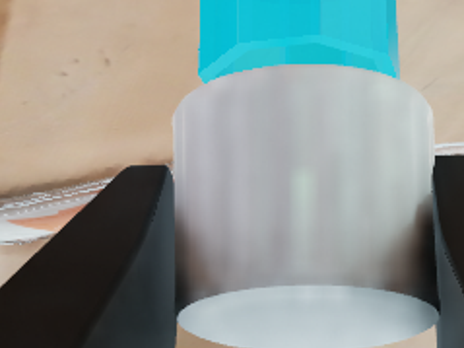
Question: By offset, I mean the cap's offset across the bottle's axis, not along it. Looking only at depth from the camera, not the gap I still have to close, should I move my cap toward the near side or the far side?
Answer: Toward the near side.
